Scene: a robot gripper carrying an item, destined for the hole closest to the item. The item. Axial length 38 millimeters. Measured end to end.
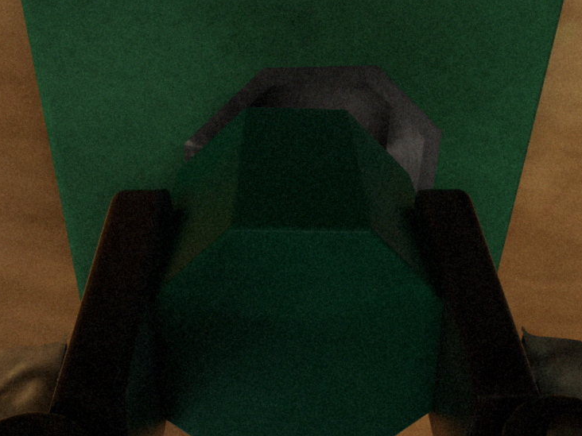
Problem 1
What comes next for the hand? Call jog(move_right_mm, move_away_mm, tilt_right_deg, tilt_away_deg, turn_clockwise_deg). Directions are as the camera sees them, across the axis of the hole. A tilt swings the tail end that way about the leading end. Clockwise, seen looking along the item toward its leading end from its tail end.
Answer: jog(4.9, 3.0, 5, 9, 0)
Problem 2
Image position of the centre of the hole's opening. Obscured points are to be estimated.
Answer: (315, 181)
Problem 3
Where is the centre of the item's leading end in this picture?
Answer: (293, 213)
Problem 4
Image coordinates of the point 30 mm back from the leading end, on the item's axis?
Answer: (296, 322)
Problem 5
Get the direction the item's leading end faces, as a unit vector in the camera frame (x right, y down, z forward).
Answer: [-0.06, -0.49, 0.87]
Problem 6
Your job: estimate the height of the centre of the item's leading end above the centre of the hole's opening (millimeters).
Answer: 11 mm
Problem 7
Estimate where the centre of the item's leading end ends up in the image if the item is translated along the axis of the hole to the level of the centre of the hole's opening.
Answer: (284, 175)
